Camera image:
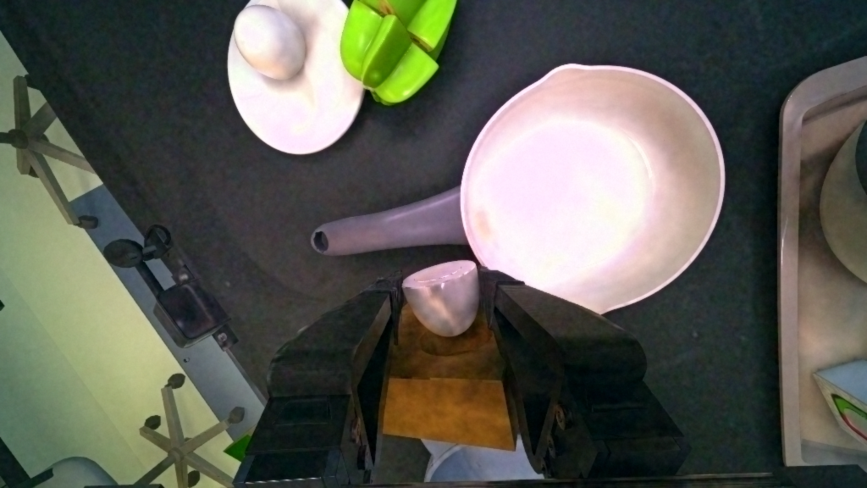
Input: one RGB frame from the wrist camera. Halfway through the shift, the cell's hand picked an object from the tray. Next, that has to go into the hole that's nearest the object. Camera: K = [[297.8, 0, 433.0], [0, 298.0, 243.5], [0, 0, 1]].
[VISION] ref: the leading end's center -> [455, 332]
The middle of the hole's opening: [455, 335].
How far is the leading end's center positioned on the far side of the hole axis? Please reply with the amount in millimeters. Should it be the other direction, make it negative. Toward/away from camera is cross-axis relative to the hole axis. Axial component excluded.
-1.5
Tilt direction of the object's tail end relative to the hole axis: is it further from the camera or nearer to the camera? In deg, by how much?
0°
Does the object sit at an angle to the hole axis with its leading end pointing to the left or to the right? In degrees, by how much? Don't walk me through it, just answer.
right, 4°
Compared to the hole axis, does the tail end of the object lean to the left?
yes
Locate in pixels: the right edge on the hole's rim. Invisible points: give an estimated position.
[492, 327]
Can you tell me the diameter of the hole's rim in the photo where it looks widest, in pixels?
76 px
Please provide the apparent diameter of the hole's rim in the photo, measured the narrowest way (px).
35 px
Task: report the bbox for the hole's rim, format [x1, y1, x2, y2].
[419, 318, 493, 356]
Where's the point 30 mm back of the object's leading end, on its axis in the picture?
[438, 274]
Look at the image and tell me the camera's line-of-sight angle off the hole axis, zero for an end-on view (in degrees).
64°
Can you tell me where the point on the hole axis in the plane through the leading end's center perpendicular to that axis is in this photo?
[454, 331]
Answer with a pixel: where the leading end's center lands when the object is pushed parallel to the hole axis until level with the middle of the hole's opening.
[456, 336]
